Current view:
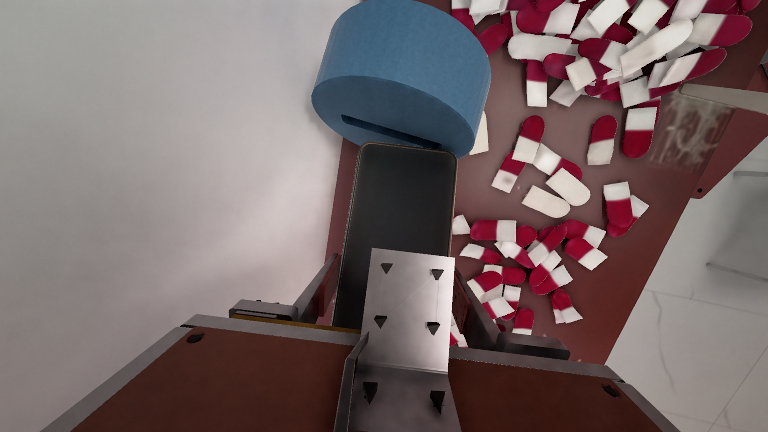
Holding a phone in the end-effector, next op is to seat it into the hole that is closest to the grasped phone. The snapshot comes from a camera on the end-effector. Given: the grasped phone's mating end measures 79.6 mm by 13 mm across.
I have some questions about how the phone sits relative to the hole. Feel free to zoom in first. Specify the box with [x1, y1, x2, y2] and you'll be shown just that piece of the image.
[260, 50, 510, 300]
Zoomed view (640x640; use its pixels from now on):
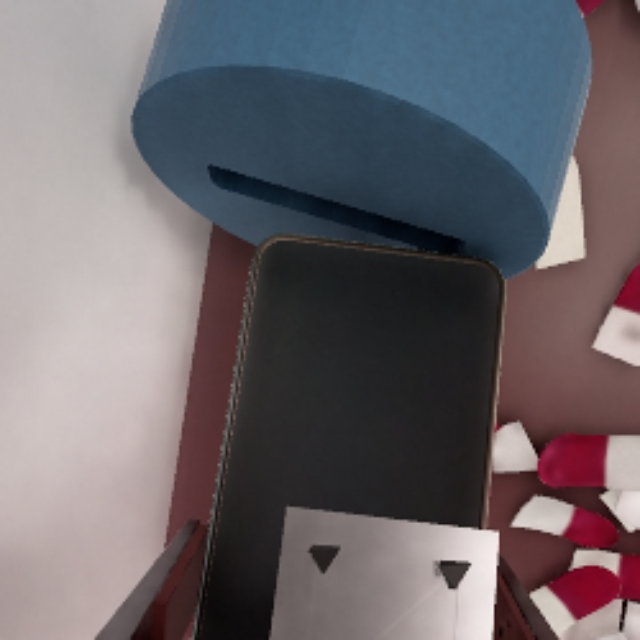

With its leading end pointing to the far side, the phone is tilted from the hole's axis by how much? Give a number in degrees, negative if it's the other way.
7.0

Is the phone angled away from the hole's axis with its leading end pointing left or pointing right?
Left

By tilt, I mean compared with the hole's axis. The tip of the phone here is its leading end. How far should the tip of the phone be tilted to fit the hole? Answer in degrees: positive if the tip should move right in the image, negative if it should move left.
+7.7°

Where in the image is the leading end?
(381, 251)

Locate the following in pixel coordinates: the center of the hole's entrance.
(336, 212)

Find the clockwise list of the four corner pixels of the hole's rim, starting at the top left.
(206, 163), (468, 241), (454, 257), (212, 186)

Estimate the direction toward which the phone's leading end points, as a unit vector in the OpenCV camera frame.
[0.13, -0.98, 0.16]

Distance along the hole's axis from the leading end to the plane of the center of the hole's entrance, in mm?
7 mm

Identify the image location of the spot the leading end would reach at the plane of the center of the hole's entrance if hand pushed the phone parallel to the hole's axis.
(386, 232)

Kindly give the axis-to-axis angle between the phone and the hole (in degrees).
10.4 degrees
